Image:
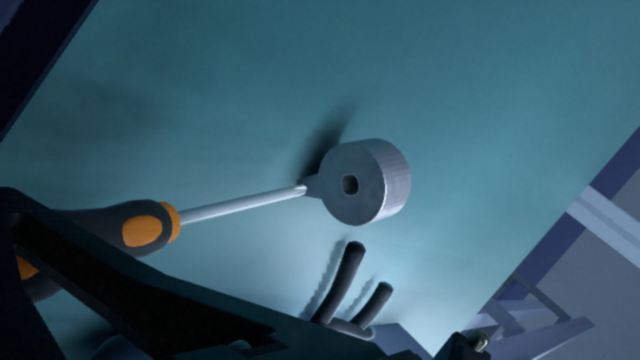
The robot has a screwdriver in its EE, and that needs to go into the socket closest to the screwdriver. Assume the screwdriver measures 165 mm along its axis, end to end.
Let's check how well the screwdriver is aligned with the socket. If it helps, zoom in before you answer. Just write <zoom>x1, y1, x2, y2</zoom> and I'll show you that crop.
<zoom>220, 100, 370, 250</zoom>
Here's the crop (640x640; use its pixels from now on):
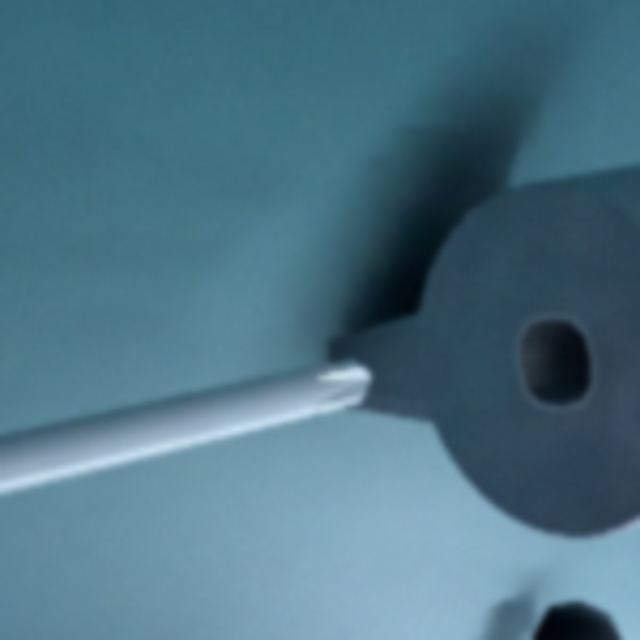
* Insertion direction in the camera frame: [0.62, -0.15, 0.77]
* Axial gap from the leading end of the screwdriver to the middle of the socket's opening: 19.2 mm
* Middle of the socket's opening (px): [555, 362]
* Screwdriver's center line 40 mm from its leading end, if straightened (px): [36, 458]
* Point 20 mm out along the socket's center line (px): [419, 397]
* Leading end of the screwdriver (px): [364, 377]
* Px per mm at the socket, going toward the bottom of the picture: 10.9

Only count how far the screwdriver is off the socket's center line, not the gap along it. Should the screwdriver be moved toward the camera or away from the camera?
toward the camera

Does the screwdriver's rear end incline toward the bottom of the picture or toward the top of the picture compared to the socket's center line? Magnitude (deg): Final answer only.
0°
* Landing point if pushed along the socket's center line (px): [495, 345]
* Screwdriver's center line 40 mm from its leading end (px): [110, 438]

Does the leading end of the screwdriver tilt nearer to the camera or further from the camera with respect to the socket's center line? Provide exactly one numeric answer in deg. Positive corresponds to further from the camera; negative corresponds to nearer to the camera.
11

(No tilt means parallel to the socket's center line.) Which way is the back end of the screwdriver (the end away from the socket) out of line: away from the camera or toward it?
Toward it
